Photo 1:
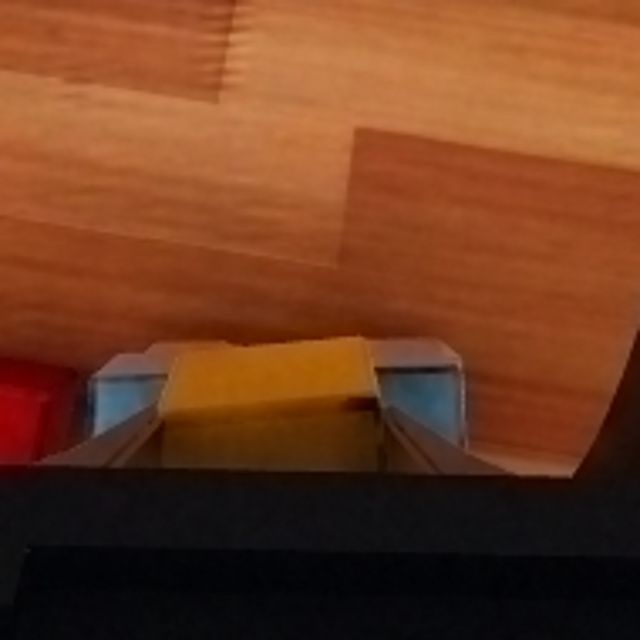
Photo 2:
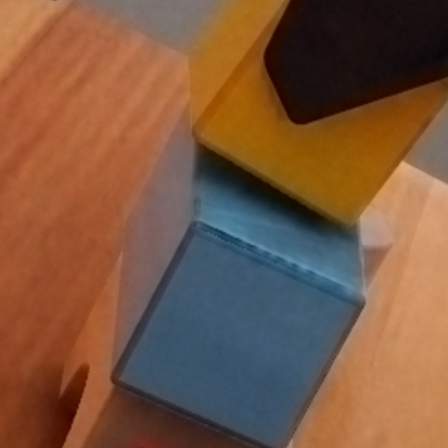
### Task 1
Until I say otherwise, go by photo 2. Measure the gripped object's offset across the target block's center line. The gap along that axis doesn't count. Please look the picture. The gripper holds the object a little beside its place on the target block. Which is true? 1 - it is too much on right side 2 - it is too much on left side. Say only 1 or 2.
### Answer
2
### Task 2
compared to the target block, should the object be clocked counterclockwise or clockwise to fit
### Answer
clockwise
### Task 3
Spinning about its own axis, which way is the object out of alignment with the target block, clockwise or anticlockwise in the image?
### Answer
It's out anticlockwise.
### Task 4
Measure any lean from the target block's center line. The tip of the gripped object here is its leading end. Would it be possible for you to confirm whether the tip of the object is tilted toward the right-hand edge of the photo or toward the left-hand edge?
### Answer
It is tilted toward the left-hand edge.
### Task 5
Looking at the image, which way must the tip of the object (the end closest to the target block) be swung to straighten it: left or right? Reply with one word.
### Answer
right
